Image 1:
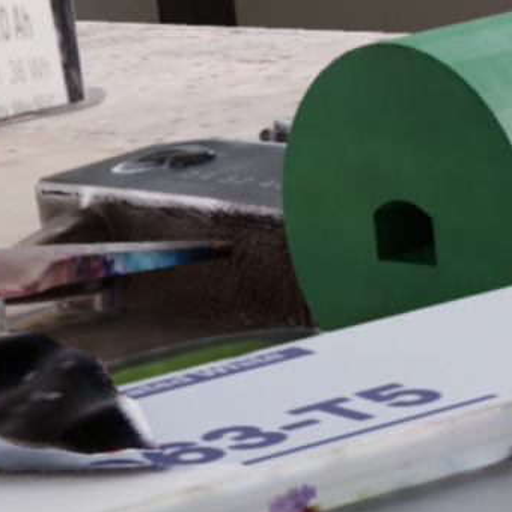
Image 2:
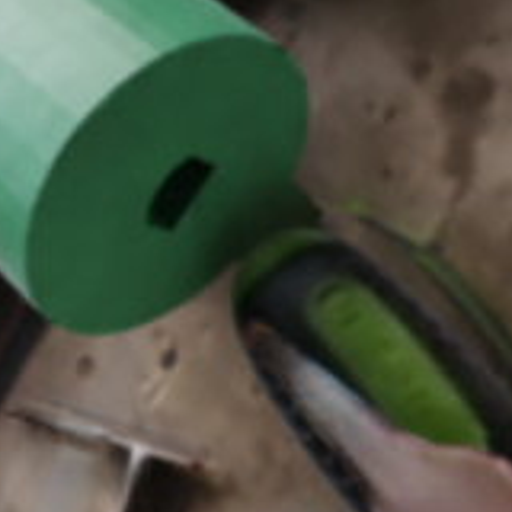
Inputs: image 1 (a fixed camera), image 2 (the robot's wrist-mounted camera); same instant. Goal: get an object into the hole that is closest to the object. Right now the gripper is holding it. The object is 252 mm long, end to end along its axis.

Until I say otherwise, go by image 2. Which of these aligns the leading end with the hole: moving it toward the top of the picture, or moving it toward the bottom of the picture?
up
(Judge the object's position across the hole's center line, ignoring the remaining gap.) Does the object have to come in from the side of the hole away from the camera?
No
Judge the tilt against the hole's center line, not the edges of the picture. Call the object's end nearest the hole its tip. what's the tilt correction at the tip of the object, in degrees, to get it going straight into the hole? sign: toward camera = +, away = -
+8°
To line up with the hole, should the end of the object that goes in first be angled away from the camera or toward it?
toward
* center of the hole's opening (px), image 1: x=403, y=231
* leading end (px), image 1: x=228, y=248
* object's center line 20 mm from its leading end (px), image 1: x=124, y=257
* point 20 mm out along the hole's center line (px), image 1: x=307, y=257
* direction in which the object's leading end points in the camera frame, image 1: [0.79, -0.08, 0.61]
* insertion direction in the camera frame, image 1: [0.78, -0.21, 0.58]
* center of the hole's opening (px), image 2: x=176, y=193
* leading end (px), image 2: x=249, y=325
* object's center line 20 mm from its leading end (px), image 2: x=325, y=401
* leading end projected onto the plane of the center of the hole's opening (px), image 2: x=141, y=228
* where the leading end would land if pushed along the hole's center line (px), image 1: x=368, y=210
